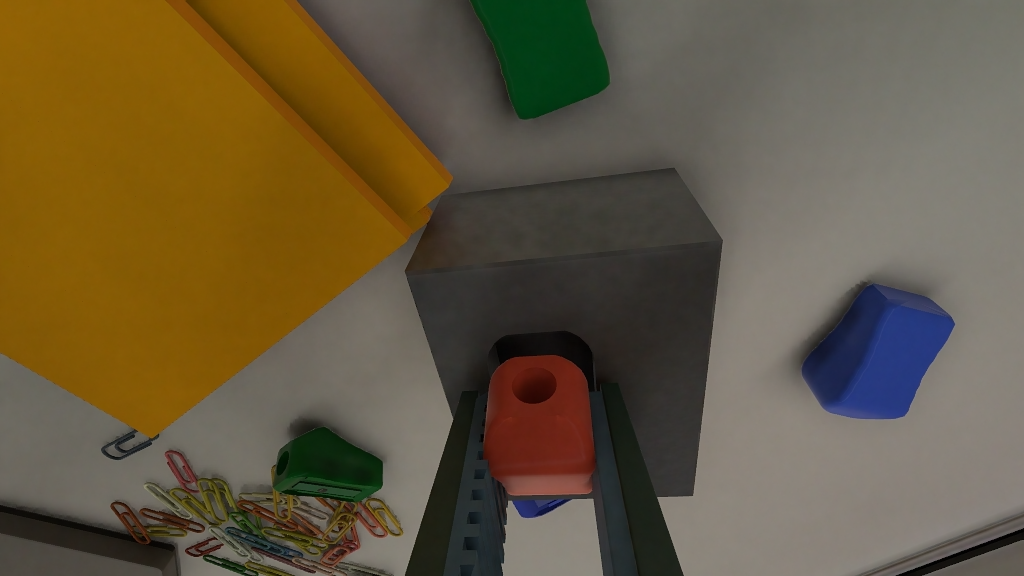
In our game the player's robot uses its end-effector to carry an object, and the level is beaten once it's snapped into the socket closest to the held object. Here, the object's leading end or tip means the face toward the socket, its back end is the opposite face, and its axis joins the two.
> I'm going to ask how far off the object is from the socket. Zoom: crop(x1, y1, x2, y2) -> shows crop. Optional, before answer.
crop(350, 270, 650, 570)
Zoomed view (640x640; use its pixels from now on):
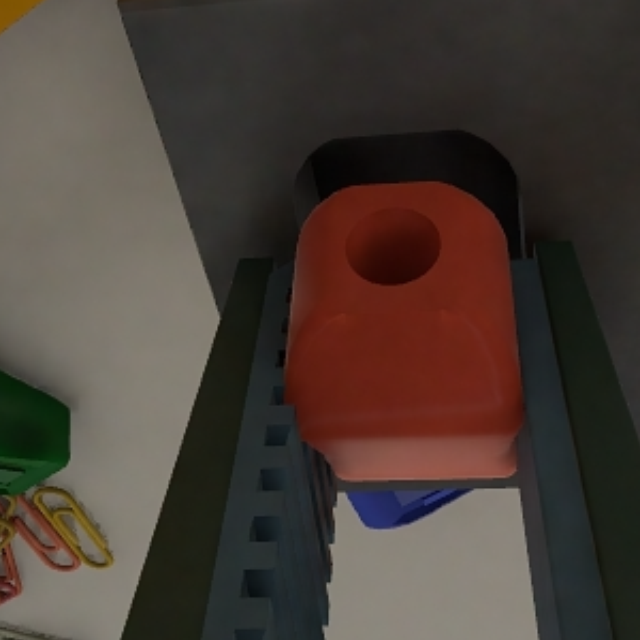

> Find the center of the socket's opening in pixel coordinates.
(417, 274)

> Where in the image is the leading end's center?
(410, 299)

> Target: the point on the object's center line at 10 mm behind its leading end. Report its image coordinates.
(411, 391)

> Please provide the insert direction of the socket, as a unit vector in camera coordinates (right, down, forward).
[0.06, -0.56, 0.83]

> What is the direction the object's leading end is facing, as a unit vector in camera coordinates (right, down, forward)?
[0.04, -0.64, 0.76]

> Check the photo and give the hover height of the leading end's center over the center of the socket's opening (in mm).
2.8

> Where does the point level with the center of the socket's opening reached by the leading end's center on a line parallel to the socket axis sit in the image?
(411, 277)

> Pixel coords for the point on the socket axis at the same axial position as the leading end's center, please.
(417, 296)

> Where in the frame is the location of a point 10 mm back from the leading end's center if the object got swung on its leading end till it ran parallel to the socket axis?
(409, 384)

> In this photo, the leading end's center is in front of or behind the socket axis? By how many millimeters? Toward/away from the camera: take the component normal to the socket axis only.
0.5 mm behind

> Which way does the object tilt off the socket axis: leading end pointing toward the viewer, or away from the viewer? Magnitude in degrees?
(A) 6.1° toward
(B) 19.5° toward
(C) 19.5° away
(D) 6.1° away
A

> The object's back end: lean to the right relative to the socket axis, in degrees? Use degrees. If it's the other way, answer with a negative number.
1.0

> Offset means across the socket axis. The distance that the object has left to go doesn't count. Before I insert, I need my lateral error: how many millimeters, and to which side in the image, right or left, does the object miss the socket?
0.6 mm, left

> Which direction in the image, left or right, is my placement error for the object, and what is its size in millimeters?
Left, 0.6 mm

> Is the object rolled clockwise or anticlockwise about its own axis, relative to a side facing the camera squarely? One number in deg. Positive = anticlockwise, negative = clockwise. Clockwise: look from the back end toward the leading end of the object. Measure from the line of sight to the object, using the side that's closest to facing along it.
4.8

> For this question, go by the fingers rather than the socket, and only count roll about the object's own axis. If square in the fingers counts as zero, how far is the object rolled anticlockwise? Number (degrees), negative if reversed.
0.9

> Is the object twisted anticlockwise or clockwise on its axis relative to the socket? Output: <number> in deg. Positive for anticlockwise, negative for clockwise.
-1.4
